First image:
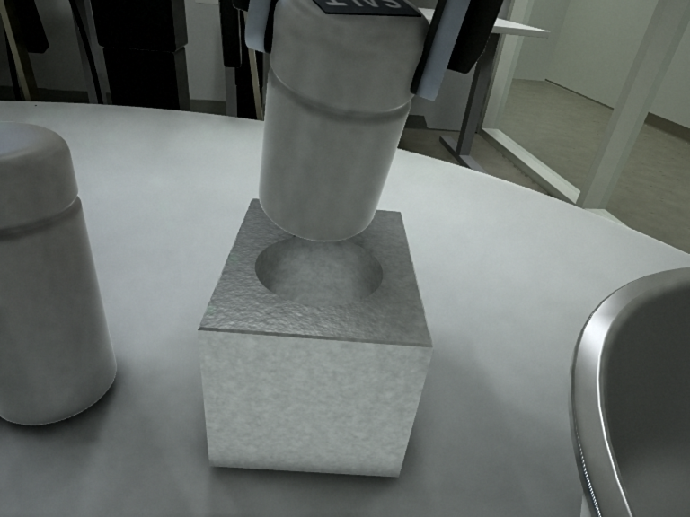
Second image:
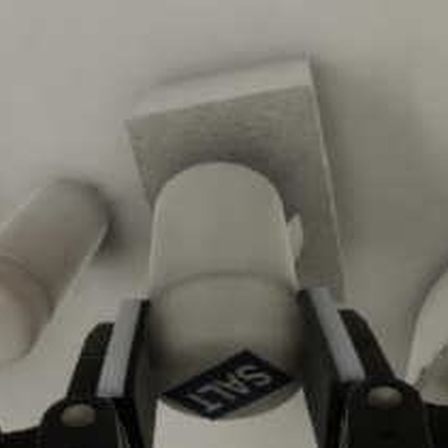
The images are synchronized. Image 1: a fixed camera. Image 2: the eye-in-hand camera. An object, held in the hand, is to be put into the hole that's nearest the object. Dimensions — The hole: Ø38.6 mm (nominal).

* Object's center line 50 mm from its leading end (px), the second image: [225, 350]
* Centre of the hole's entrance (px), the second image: [242, 236]
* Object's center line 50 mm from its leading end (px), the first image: [349, 45]
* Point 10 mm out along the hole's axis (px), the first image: [322, 238]
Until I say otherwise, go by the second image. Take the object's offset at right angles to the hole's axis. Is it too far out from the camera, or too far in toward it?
Too far in toward the camera, 14 mm.
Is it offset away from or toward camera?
Toward
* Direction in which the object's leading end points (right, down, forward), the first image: [-0.20, 0.67, 0.72]
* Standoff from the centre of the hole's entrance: 13 mm
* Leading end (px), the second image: [218, 210]
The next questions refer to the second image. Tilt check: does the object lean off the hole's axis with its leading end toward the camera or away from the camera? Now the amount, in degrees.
Toward, 11°
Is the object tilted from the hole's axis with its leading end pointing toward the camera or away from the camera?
Toward
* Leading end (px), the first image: [316, 203]
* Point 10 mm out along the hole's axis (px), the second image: [239, 251]
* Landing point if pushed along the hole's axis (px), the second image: [223, 192]
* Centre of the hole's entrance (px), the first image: [319, 266]
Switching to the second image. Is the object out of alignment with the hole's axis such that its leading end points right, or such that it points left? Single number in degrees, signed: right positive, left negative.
-12
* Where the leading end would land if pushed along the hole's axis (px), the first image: [314, 239]
